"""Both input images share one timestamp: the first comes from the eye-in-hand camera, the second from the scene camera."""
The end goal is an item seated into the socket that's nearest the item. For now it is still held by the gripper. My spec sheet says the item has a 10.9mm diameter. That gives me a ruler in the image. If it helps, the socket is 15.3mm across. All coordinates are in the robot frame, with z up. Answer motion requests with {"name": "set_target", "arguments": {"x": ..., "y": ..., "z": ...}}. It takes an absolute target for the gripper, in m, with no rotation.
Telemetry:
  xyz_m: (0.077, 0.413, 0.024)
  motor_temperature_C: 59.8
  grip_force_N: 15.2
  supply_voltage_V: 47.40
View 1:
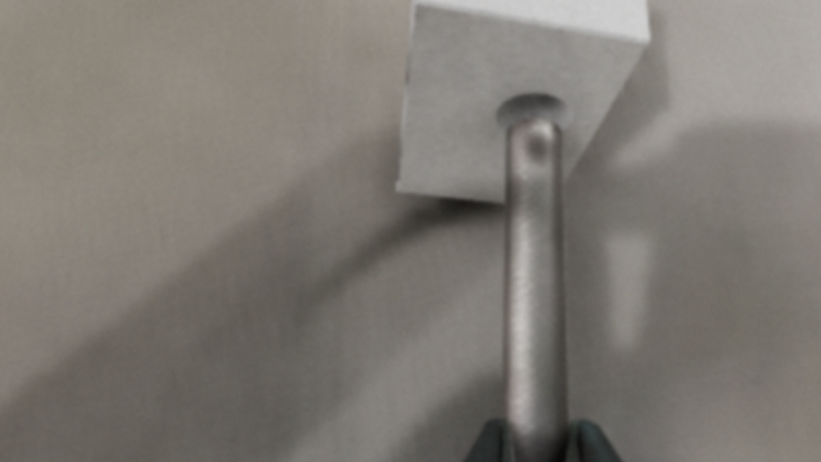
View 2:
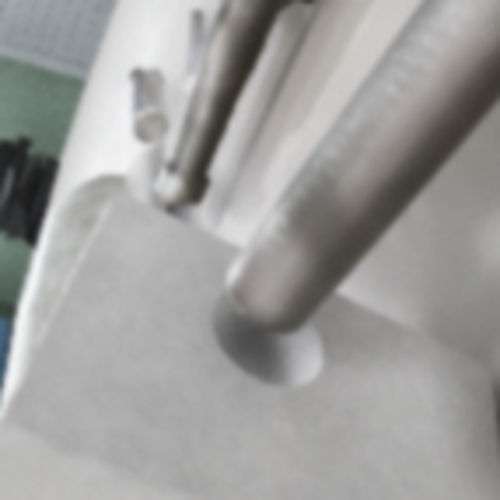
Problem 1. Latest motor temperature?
59.8 C
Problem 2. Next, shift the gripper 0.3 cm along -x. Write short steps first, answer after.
Now at (0.077, 0.413, 0.024)
Move by (-0.003, 0.000, 0.000)
x: 0.077 - 0.003 = 0.074
y: 0.413 + 0.000 = 0.413
z: 0.024 + 0.000 = 0.024
=> {"name": "set_target", "arguments": {"x": 0.074, "y": 0.413, "z": 0.024}}
